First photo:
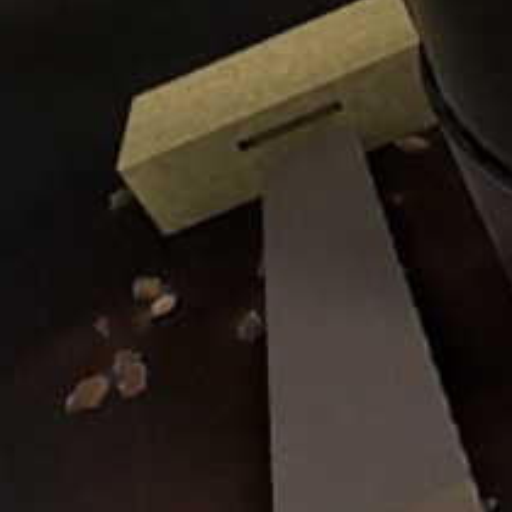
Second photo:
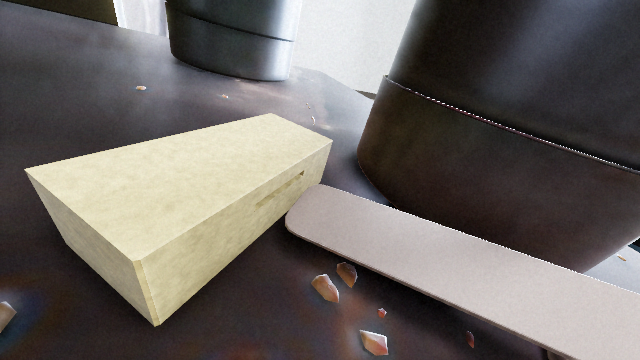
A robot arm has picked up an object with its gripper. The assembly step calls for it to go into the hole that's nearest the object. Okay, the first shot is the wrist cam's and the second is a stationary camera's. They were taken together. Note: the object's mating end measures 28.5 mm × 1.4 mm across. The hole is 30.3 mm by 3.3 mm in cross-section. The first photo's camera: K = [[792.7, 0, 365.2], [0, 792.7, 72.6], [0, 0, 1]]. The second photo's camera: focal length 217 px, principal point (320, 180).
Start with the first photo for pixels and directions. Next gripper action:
Tilt the object's rear end 7° away from the viewer, pivoting on its leading end. Turn it 8° clockwise, as seen from its rear end. Move the object 3.9 mm to the left and 3.4 mm toward the viewer. Then push it straight in.
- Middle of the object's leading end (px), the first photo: (306, 146)
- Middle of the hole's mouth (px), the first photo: (289, 126)
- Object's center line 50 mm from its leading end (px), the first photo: (325, 254)
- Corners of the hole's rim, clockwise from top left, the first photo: (235, 143), (339, 99), (343, 109), (241, 152)
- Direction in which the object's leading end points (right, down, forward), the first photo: [-0.15, -0.36, 0.92]
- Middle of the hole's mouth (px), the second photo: (283, 187)
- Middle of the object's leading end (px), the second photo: (297, 200)
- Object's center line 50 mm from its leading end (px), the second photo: (433, 254)
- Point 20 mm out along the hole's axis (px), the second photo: (330, 213)
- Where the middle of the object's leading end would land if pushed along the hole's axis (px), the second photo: (285, 194)
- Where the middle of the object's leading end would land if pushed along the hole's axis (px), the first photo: (305, 135)
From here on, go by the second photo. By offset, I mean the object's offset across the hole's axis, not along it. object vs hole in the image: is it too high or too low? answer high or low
low
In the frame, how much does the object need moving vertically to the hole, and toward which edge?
1.7 mm, toward the top edge
